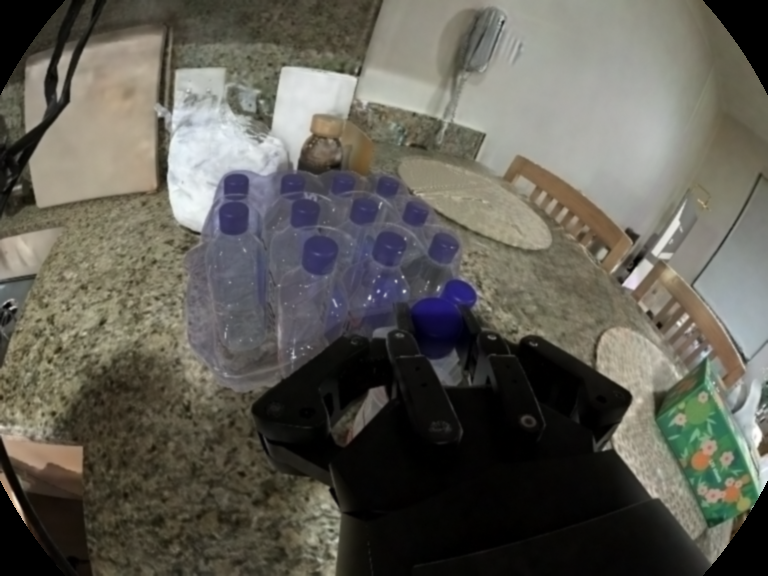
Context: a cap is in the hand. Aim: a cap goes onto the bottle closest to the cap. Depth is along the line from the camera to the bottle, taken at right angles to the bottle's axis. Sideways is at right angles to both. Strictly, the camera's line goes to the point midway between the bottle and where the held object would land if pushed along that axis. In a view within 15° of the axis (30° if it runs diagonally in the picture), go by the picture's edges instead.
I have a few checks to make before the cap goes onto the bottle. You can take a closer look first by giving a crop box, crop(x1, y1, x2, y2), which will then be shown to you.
crop(350, 280, 490, 420)
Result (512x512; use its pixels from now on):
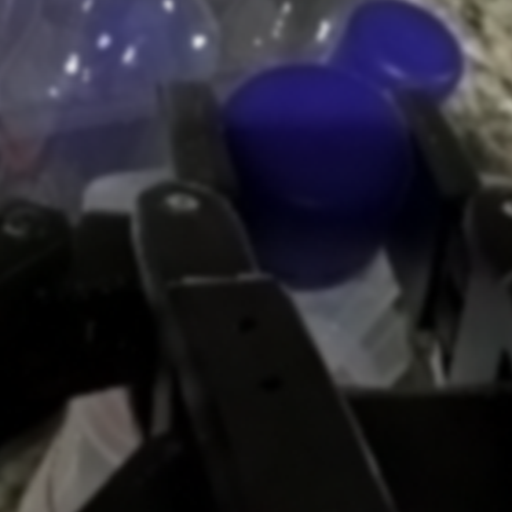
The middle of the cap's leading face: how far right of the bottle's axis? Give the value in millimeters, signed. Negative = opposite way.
-18.4
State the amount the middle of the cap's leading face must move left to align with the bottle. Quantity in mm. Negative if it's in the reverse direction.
-18.4
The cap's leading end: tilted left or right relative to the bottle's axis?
right
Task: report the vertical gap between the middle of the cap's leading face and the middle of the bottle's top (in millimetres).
17.5 mm
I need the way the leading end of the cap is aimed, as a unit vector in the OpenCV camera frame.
[-0.05, 0.71, 0.71]
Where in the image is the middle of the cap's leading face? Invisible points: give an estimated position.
(294, 212)
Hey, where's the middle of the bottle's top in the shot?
(348, 331)
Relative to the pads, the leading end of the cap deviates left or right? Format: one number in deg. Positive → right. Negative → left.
0
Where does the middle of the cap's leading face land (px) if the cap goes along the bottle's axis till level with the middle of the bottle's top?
(253, 275)
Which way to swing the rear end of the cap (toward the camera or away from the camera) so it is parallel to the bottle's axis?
away
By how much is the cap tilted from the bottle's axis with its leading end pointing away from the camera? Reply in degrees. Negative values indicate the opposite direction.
+10
